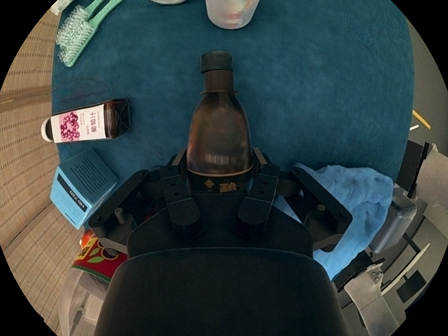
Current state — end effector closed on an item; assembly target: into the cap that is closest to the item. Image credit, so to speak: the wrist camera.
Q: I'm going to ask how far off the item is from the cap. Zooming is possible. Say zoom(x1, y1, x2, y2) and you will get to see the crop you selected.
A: zoom(150, 10, 300, 160)
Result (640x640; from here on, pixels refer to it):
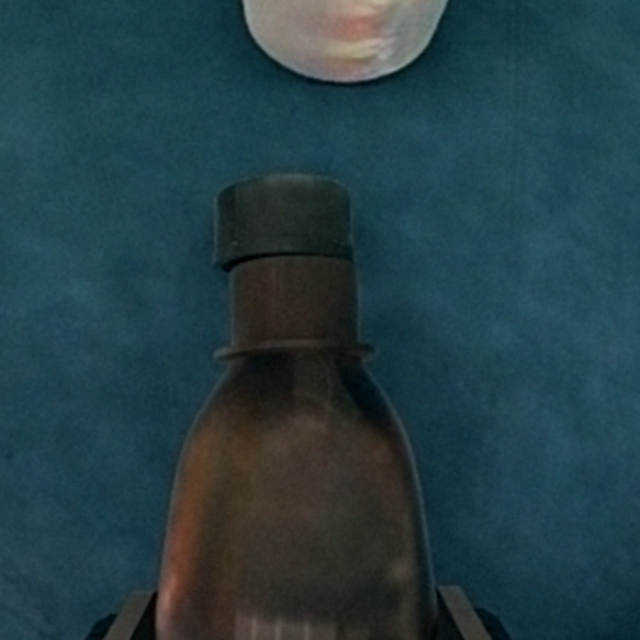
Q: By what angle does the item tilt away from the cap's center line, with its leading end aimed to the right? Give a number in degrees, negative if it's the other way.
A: 0.3
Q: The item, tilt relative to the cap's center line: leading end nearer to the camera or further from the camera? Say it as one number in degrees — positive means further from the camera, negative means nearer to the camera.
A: 4.0
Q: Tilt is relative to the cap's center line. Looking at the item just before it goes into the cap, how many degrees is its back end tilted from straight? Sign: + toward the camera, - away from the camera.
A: +4.0°
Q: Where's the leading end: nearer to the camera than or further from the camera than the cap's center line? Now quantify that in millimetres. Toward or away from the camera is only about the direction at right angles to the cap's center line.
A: Unclear from this view: probably between 25 mm nearer and 15 mm nearer. A closer look or another angle would help.
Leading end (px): [294, 271]
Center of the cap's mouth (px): [283, 265]
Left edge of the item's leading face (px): [230, 273]
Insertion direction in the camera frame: [-0.01, -0.92, -0.39]
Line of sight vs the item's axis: 75.6°
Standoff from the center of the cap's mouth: 5 mm
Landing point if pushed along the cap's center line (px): [294, 248]
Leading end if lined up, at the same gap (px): [284, 285]
